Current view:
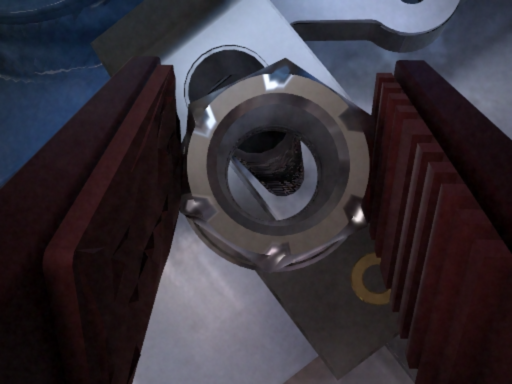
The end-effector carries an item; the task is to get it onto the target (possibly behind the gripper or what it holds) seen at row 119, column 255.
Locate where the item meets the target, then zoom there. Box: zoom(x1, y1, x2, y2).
zoom(130, 50, 410, 330)
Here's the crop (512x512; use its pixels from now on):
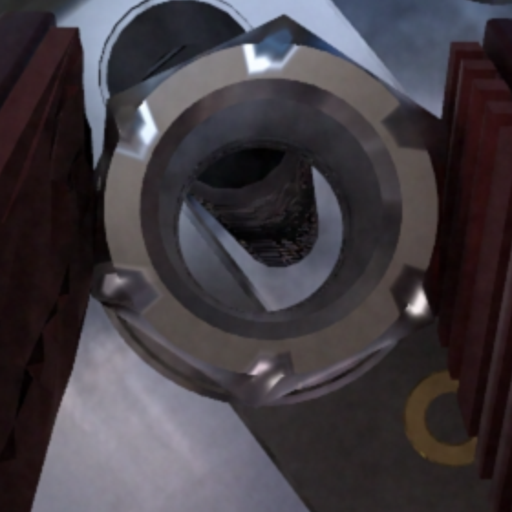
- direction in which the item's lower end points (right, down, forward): [0.00, 0.03, 1.00]
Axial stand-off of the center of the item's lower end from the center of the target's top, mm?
Unclear from nearly end-on: about 0 to 9 mm. A look from the side would help.
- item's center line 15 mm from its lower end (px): (266, 218)
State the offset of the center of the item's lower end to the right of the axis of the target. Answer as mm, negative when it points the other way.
3.5
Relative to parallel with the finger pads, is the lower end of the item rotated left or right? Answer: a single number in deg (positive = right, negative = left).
0
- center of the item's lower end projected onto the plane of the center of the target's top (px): (264, 235)
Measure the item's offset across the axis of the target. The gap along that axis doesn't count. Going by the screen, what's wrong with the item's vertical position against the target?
It's low
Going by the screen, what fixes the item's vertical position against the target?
Bring it higher
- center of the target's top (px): (229, 126)
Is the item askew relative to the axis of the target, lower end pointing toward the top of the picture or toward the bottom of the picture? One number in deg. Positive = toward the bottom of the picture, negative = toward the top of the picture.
-4
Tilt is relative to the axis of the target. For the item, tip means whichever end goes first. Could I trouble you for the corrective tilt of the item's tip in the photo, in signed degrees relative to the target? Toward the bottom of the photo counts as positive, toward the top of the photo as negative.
+4°
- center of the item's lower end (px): (260, 229)
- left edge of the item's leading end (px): (87, 230)
